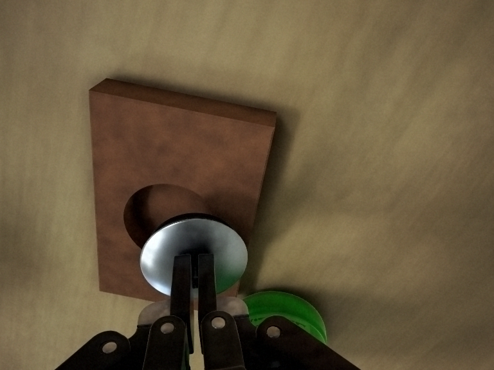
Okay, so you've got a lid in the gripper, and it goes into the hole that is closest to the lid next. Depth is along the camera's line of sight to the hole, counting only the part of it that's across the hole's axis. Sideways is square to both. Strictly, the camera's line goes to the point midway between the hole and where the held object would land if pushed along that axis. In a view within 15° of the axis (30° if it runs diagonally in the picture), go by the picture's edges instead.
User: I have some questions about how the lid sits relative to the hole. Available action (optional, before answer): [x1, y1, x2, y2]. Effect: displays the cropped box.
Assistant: [80, 20, 360, 300]
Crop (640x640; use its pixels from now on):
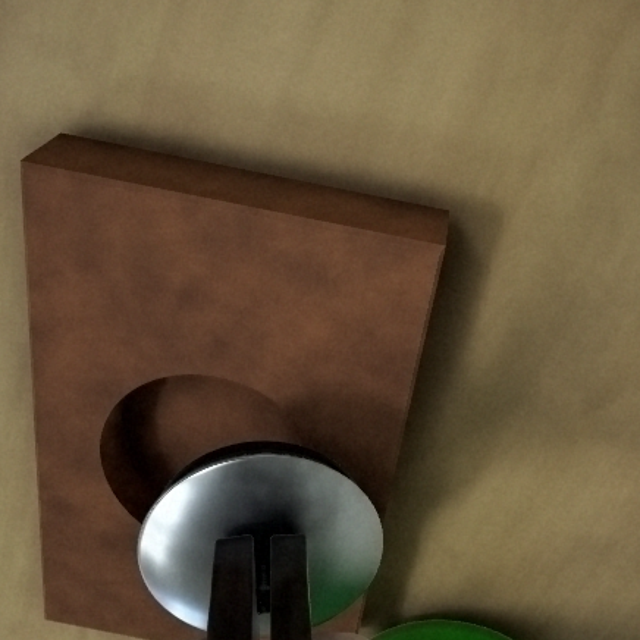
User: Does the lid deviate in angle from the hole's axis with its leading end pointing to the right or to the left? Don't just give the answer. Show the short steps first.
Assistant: Leading end at (262, 526)
20 mm back along its center line: (263, 594)
If it were straight, that would be at (239, 593)
The difference has a component of 22.1 px to the right
At about 5.07 px/mm, that's 22.1 / 5.07 = 4.4 mm
Its rear end leans asin(4.4 / 20) = 13° that way, so its leading end points to the left
Answer: left
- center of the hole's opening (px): (210, 470)
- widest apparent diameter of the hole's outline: 228 px
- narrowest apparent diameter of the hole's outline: 172 px
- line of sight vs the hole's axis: 41°
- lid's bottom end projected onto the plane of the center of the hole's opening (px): (276, 482)
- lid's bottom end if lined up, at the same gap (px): (191, 514)
